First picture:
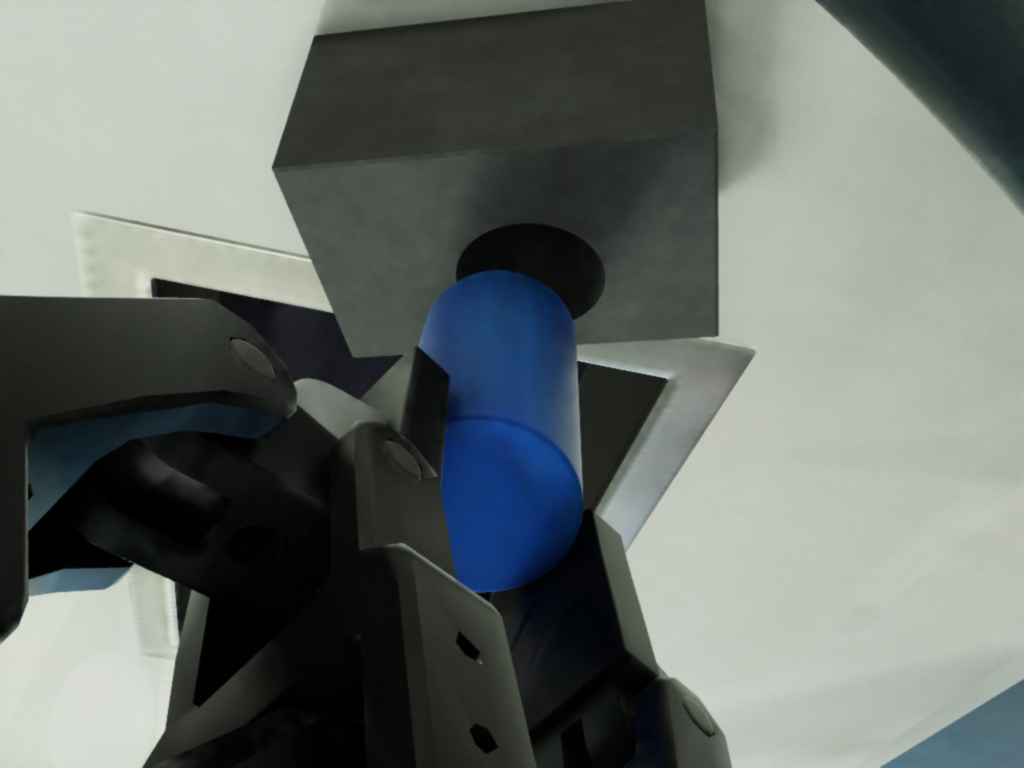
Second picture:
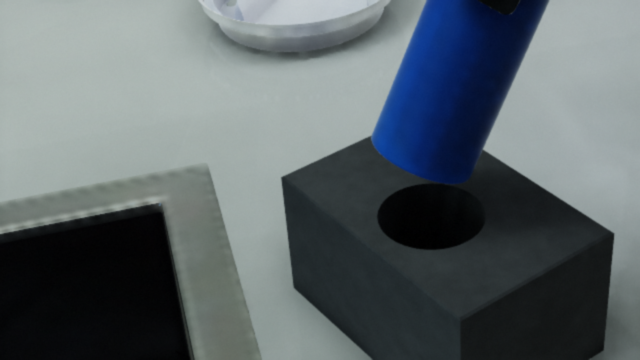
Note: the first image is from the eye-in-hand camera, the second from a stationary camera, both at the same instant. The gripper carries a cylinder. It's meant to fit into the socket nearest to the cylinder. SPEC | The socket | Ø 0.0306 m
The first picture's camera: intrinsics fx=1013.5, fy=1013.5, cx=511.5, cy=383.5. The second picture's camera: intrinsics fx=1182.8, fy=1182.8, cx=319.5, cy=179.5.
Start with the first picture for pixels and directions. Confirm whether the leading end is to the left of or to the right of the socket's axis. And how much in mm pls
Left, 5.1 mm
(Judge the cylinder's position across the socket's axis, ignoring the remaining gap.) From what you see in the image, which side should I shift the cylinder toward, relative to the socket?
The right
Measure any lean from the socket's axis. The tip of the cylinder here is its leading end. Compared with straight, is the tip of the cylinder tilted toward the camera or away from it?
The tip is tilted 26° away from the camera.
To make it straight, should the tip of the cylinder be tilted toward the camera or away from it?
The tip should be tilted 26° toward the camera.
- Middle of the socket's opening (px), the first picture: (530, 278)
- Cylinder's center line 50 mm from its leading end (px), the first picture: (485, 470)
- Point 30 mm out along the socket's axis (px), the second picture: (429, 126)
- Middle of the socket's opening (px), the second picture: (431, 215)
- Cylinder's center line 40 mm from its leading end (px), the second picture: (476, 26)
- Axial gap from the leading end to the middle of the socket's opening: 17.2 mm
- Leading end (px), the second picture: (420, 156)
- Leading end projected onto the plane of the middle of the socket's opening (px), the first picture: (505, 278)
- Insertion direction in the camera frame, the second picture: [0.07, 0.81, 0.58]
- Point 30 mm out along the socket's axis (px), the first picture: (522, 393)
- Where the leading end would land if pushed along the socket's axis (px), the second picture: (421, 206)
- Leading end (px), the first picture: (499, 341)
